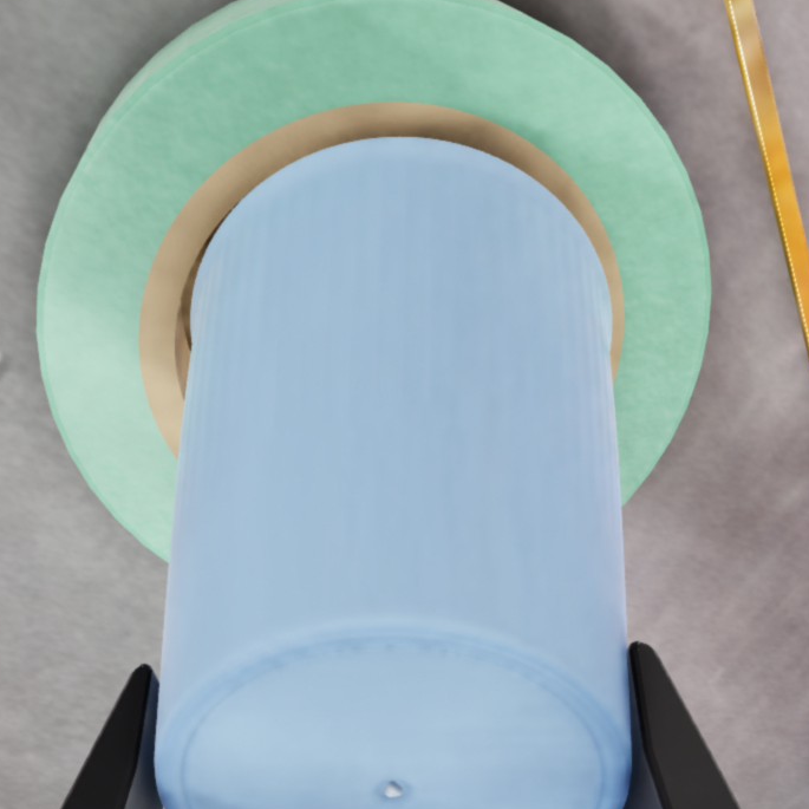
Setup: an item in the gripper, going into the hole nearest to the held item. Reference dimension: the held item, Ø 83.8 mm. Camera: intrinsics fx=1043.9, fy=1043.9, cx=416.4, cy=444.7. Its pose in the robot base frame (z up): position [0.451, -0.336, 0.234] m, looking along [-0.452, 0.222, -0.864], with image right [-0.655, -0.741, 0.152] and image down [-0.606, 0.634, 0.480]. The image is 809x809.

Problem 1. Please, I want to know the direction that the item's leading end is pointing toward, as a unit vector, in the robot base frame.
[-0.01, -0.19, -0.98]
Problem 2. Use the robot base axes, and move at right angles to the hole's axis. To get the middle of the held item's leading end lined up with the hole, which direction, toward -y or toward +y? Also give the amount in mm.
+y, 5.5 mm
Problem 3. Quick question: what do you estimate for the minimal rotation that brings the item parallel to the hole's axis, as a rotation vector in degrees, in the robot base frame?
[11, -1, 0]
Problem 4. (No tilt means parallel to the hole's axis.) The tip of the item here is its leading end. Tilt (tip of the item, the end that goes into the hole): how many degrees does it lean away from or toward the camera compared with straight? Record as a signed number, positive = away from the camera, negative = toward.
-4°
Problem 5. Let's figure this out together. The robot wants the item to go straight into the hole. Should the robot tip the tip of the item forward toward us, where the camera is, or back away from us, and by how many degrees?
Back away from us, 4 degrees.
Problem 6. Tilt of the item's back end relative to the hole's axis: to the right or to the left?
Left
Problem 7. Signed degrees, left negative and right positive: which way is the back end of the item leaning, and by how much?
-10°
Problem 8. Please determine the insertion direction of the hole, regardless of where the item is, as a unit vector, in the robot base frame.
[0.00, 0.00, -1.00]
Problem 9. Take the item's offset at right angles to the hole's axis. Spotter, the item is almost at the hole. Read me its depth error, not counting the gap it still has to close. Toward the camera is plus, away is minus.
+6.0 mm
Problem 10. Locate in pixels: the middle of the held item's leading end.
(401, 340)
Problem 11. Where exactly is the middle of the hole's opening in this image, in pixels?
(389, 353)
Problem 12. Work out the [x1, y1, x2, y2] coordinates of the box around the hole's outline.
[174, 140, 590, 528]
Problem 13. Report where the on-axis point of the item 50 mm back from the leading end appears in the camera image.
(398, 495)
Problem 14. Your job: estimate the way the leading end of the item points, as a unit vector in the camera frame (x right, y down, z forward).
[0.00, -0.58, 0.81]
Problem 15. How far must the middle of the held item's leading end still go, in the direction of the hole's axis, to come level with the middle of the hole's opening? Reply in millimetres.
9.1 mm
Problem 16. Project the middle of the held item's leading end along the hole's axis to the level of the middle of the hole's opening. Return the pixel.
(395, 323)
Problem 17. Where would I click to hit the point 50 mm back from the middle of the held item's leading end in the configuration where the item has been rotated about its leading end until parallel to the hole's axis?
(445, 463)
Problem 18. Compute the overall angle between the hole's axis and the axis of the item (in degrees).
11°
